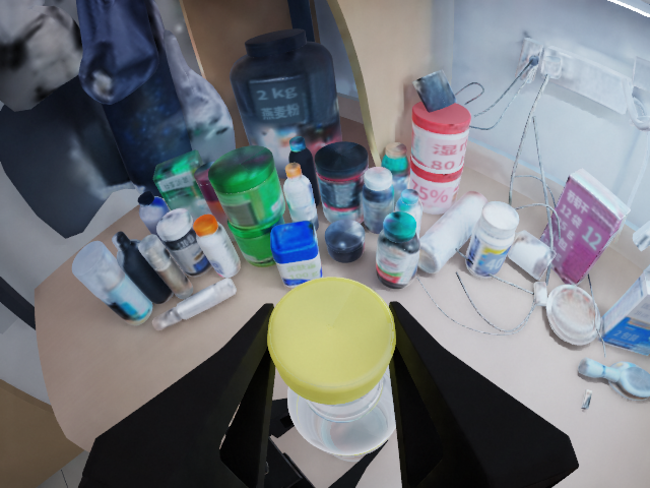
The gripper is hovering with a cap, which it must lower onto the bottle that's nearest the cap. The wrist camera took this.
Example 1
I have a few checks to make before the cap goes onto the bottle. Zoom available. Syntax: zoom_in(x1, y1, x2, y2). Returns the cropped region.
zoom_in(220, 250, 410, 440)
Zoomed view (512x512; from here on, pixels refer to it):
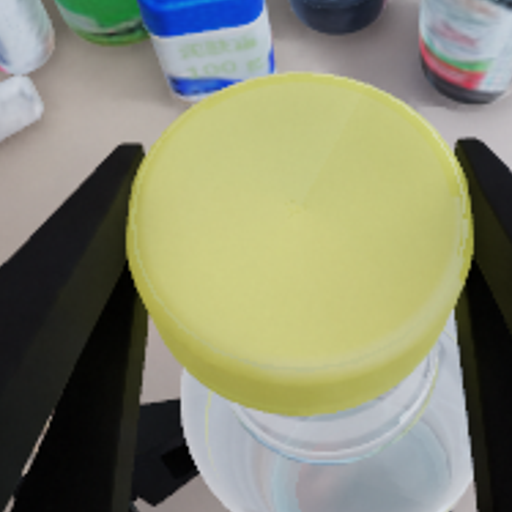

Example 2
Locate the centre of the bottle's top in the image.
[317, 314]

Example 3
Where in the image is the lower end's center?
[300, 267]

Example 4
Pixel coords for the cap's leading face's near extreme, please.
[343, 412]

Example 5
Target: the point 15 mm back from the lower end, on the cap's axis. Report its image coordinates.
[299, 219]

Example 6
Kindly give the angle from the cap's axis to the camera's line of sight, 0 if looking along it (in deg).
22.4°

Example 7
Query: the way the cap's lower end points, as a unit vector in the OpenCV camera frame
[0.03, 0.66, 0.75]

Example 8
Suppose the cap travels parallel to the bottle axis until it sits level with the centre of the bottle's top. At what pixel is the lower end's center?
[319, 329]

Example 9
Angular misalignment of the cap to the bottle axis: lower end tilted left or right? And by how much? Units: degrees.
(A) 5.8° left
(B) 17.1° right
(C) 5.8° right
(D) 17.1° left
A

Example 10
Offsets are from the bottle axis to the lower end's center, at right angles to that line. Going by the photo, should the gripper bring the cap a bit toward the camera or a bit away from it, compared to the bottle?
A bit away from the camera, 3 mm.

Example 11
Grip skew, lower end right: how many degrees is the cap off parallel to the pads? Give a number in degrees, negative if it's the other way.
-0.3
